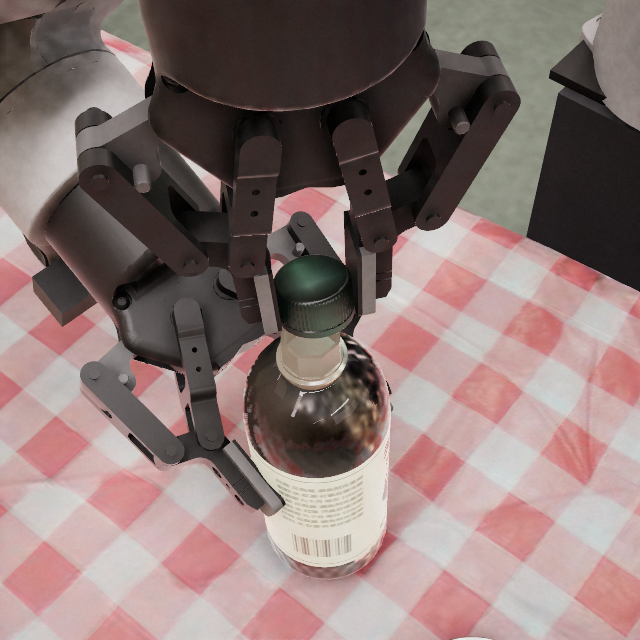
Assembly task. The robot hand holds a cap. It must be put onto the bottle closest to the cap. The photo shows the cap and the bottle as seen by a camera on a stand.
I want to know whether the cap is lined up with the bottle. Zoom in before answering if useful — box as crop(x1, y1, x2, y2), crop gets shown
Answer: crop(280, 240, 410, 370)
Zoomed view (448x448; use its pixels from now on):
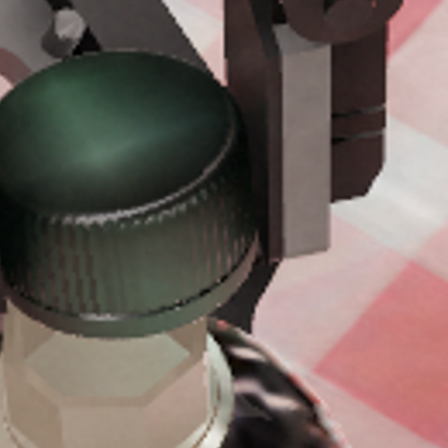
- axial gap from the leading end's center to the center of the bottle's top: 8 mm
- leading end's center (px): [125, 247]
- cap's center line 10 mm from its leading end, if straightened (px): [121, 193]
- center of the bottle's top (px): [104, 323]
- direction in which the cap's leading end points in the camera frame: [0.09, 0.72, 0.69]
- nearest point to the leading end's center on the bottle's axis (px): [100, 282]
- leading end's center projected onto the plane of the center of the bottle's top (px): [128, 288]

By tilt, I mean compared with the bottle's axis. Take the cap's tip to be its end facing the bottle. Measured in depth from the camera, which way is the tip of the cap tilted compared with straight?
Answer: Toward the camera

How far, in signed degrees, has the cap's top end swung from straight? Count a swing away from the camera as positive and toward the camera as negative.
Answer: +11°

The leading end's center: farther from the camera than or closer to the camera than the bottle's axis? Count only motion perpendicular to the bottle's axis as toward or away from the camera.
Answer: farther

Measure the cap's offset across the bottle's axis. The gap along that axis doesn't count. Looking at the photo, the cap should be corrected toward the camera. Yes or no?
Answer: Yes
